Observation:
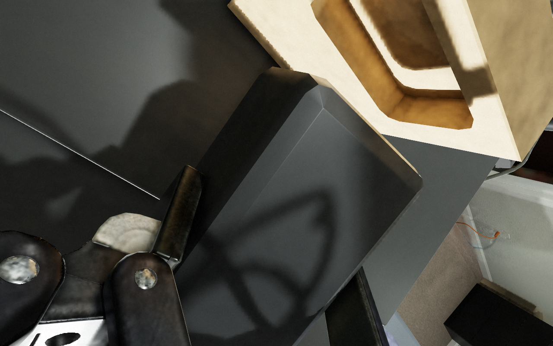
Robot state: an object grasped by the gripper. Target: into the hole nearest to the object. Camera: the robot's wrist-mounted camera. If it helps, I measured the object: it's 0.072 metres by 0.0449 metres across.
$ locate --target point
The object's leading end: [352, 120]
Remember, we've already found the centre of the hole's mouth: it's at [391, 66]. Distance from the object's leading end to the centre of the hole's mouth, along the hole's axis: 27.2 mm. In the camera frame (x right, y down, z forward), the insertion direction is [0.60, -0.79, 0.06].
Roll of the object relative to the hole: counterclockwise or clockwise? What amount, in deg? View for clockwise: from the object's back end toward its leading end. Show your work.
Across its leading end, its midline runs from [296, 67] to [392, 159]
Matched to the hole, that would run from [296, 67] to [393, 159]
So it's rolled about 0°
Answer: 0 deg
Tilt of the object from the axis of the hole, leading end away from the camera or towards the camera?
Towards
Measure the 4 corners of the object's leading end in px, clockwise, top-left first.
[276, 64], [324, 72], [425, 175], [367, 146]
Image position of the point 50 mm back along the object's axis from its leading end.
[276, 220]
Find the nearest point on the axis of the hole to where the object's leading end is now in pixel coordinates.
[350, 120]
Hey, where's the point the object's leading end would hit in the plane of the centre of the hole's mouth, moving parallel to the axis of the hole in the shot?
[392, 66]
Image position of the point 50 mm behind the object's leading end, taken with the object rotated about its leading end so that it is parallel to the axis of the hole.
[274, 224]
